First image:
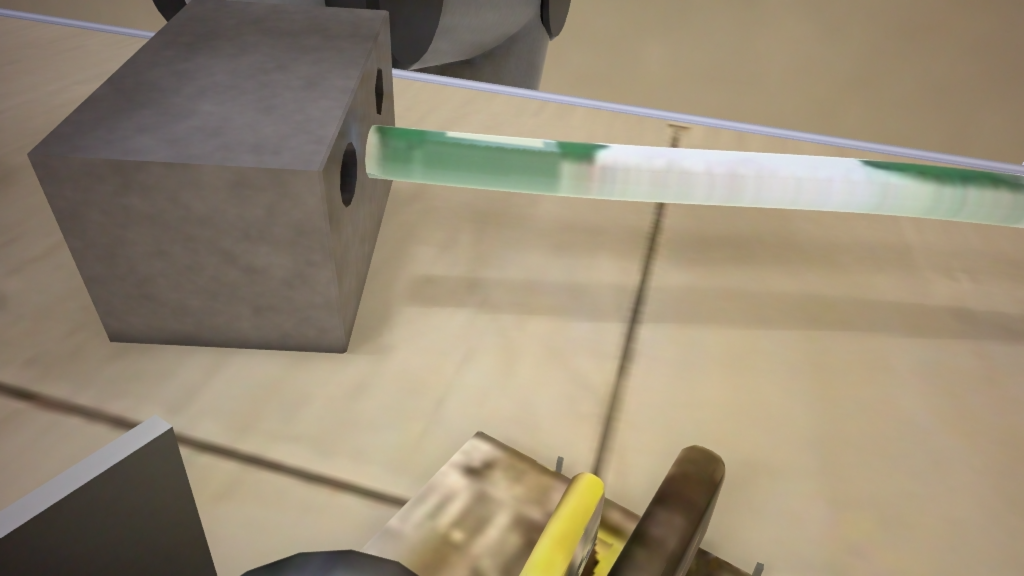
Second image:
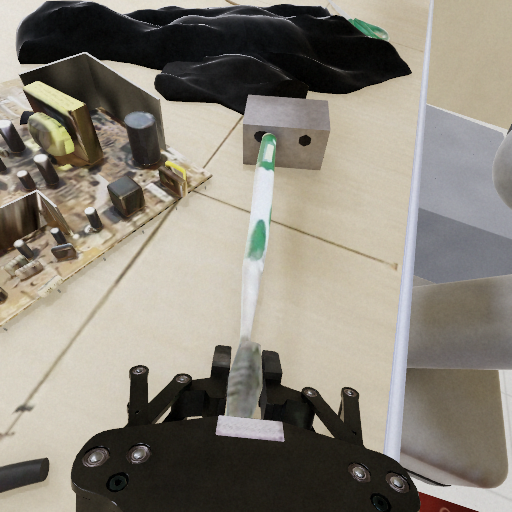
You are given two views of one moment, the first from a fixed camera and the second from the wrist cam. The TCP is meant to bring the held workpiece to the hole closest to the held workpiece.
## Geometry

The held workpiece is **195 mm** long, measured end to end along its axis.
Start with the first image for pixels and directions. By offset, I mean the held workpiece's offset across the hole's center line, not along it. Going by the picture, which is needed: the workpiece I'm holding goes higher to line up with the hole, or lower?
lower
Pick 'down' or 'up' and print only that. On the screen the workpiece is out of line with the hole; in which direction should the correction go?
down
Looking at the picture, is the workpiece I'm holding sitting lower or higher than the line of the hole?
higher
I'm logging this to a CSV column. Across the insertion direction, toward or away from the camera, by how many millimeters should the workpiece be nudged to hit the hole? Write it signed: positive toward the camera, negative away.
3.6
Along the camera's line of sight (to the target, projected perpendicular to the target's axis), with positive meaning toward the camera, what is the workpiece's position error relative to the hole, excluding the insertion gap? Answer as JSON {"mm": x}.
{"mm": -3.6}
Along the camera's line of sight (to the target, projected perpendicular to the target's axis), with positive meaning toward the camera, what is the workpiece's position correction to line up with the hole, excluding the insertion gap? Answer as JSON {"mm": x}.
{"mm": 3.6}
